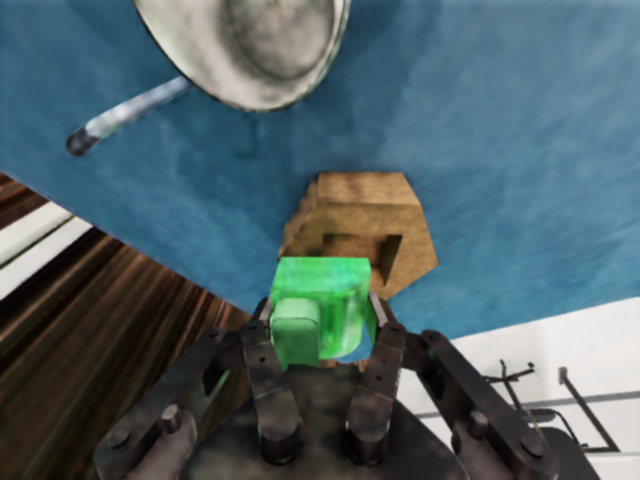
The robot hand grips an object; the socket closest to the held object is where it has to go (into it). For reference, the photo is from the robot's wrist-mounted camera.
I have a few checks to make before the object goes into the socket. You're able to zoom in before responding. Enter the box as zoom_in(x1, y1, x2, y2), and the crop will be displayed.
zoom_in(190, 160, 490, 460)
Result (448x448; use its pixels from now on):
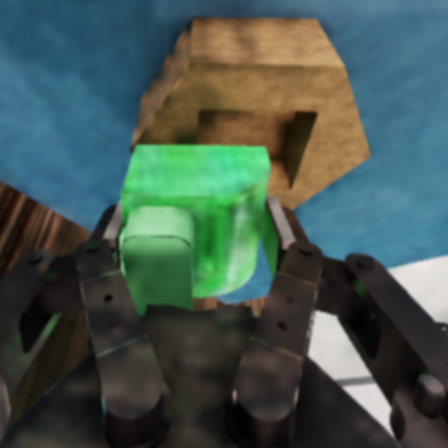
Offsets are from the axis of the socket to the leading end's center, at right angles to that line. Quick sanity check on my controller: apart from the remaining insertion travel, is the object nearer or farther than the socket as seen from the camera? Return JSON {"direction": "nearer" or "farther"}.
{"direction": "nearer"}
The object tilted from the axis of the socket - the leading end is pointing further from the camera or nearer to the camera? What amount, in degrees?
12° further
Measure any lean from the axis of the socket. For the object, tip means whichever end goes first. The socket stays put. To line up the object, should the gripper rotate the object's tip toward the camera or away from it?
Rotate the tip 12° toward the camera.
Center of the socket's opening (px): [250, 154]
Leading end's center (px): [199, 197]
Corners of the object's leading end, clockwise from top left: [134, 142], [266, 145], [252, 242], [144, 240]
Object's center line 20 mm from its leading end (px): [199, 227]
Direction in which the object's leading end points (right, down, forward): [0.02, -0.50, 0.87]
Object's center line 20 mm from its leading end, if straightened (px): [199, 233]
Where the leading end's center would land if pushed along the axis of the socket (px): [199, 153]
